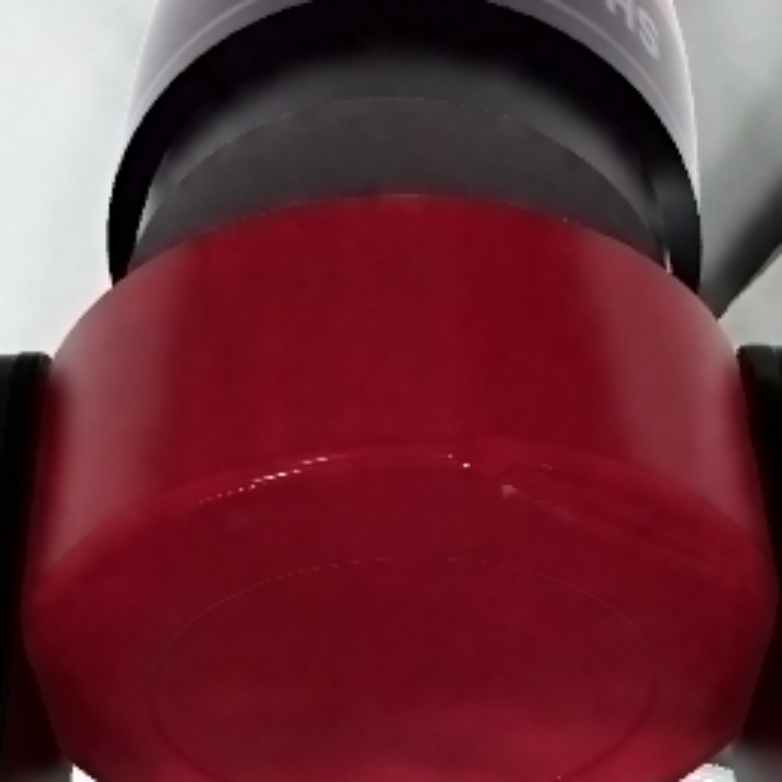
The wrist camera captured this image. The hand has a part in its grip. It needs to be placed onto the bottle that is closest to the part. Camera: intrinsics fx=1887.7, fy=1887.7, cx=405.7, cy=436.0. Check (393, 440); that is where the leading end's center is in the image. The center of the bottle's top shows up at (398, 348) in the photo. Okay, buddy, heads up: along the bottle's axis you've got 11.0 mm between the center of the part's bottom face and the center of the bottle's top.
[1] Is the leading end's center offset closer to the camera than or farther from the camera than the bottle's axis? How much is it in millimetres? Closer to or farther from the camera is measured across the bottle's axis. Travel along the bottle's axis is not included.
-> 0.3 mm farther
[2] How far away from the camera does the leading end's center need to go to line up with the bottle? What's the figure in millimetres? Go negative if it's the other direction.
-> -0.3
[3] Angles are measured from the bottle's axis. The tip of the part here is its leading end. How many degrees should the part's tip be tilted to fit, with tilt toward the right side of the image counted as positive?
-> 4.5°
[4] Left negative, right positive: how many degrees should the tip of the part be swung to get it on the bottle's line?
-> 4.5°
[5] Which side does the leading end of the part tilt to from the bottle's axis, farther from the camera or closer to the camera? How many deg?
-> 14.7° closer
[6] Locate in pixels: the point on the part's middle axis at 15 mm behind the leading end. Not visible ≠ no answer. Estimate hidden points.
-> (400, 620)
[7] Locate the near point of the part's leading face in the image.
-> (416, 190)
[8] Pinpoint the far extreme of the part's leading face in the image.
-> (375, 626)
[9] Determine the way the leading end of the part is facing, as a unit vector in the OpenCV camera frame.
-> [-0.03, -0.79, 0.61]
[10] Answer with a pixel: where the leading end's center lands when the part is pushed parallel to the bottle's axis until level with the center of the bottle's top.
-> (398, 351)
